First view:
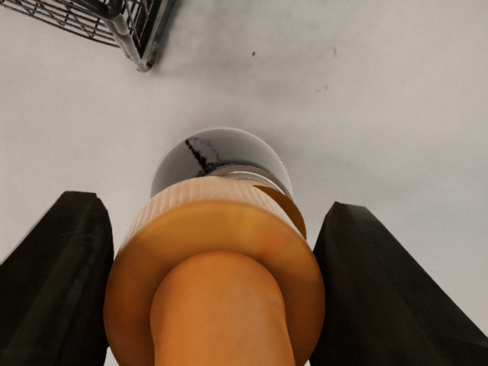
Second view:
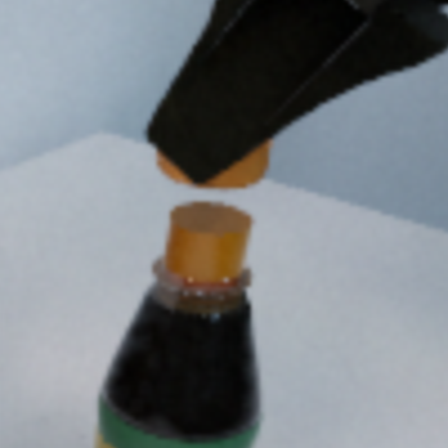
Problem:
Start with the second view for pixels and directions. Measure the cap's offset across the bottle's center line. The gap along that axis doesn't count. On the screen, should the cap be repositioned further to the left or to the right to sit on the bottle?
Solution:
It should be repositioned further to the right.

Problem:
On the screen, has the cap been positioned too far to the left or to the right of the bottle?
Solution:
It has been positioned too far to the left.

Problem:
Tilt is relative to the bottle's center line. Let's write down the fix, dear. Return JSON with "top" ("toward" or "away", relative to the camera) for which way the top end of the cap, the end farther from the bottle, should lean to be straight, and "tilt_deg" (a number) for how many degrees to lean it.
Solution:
{"top": "away", "tilt_deg": 2.6}

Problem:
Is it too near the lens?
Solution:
Yes
